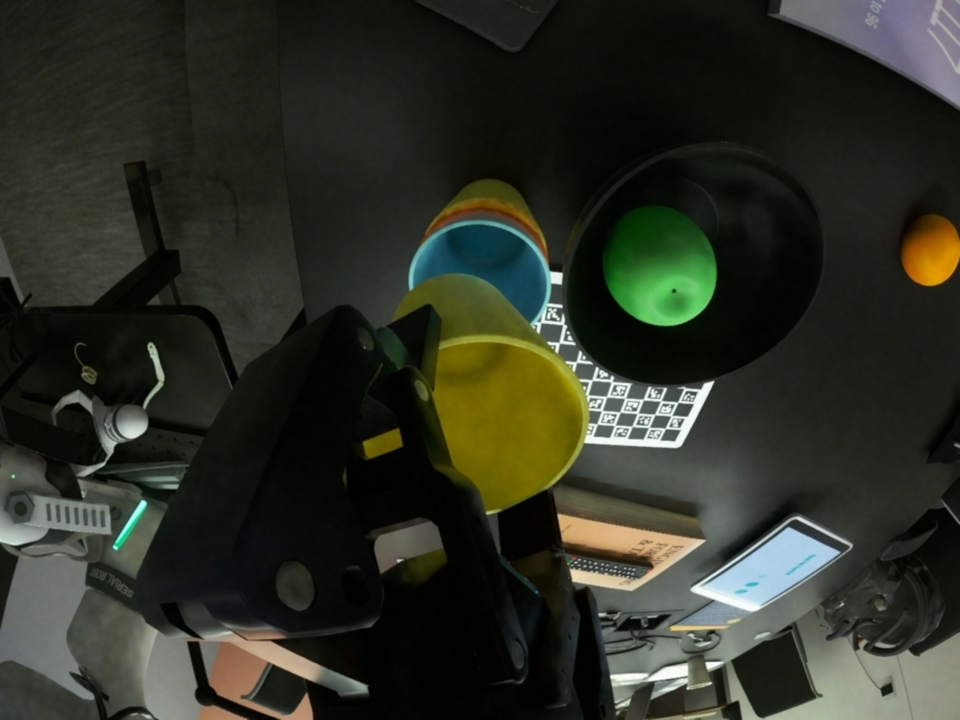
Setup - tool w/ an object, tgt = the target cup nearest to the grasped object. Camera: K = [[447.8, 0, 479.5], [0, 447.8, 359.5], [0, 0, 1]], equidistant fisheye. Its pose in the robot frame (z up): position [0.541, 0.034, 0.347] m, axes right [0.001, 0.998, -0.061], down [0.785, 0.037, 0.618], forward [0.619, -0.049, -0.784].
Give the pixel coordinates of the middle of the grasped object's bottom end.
(452, 329)
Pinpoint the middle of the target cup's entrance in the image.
(479, 287)
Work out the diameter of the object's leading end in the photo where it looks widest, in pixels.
120 px
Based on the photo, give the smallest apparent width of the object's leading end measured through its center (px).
106 px
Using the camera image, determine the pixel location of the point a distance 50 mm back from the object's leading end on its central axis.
(464, 389)
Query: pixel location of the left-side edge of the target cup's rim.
(412, 276)
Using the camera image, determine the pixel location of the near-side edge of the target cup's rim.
(490, 225)
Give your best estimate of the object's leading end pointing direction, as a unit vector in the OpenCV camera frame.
[-0.14, -0.51, 0.85]
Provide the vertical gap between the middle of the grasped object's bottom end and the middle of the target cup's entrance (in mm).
38.1 mm
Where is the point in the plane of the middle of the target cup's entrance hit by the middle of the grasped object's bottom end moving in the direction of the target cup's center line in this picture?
(460, 290)
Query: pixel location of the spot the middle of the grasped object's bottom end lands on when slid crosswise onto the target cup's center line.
(474, 326)
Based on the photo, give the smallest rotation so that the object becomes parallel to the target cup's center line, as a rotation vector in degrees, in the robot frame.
[12, 7, 0]
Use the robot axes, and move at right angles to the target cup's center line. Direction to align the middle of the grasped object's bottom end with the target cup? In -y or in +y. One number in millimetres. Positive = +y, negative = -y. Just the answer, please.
10.2
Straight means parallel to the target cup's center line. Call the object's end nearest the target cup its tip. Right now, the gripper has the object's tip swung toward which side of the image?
Left
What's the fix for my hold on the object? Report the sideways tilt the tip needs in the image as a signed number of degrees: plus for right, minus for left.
10°
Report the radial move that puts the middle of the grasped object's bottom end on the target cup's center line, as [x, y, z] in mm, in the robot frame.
[-2.1, 10.2, 0.0]
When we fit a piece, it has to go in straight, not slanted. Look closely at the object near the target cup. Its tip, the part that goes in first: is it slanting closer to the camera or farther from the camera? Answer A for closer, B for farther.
B
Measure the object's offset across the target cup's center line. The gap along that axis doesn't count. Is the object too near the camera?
No
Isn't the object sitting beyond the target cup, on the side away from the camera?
Yes
